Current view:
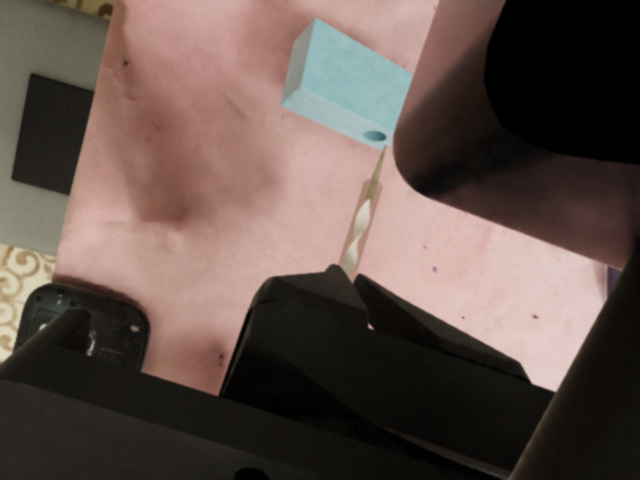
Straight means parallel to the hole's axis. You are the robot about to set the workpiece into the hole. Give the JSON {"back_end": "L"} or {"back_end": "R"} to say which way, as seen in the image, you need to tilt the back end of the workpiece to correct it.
{"back_end": "R"}

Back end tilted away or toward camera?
toward

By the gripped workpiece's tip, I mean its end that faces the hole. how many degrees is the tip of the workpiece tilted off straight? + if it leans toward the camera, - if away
-4°

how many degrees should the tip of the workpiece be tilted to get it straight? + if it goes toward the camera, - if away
+4°

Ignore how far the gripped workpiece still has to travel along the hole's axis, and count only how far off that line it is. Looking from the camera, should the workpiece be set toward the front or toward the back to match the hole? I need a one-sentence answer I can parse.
It should be set toward the back.

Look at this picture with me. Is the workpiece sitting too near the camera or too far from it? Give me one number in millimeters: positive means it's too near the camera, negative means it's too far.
+2.2 mm

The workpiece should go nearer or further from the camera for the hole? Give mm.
Further, 2.2 mm.

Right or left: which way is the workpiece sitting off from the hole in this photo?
right

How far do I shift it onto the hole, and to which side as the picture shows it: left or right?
5.0 mm to the left
